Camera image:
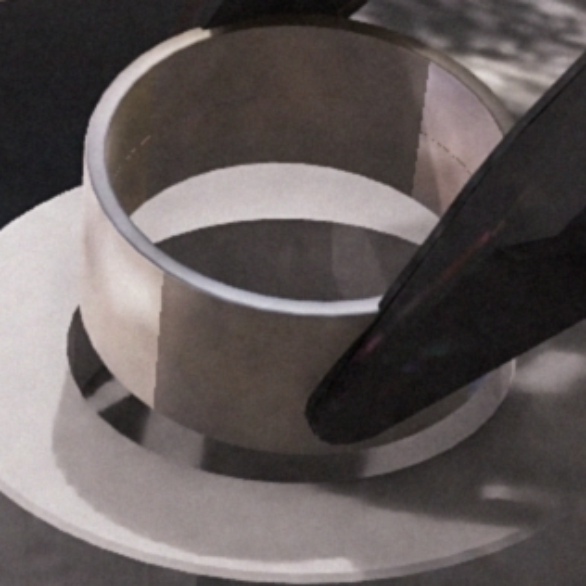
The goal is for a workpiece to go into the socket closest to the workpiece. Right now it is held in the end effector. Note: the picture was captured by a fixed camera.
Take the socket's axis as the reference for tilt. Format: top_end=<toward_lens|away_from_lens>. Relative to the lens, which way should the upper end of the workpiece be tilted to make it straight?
top_end=away_from_lens
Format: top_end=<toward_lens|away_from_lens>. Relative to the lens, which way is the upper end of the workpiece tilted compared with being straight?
top_end=toward_lens
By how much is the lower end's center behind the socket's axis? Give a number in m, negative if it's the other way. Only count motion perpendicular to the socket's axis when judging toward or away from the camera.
0.000
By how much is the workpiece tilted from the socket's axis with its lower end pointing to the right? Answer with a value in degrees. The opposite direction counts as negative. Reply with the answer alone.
-3
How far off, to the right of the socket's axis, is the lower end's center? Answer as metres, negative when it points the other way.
0.000
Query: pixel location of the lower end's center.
[292, 296]
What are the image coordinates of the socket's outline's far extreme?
[293, 218]
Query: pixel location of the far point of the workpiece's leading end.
[298, 151]
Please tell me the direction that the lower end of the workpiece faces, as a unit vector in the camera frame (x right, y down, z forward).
[-0.02, 0.73, 0.68]
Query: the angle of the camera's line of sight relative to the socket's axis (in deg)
54°
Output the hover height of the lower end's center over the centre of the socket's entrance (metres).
0.006 m
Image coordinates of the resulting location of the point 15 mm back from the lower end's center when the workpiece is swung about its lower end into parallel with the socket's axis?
[295, 173]
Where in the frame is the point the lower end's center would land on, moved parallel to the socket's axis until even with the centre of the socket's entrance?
[291, 342]
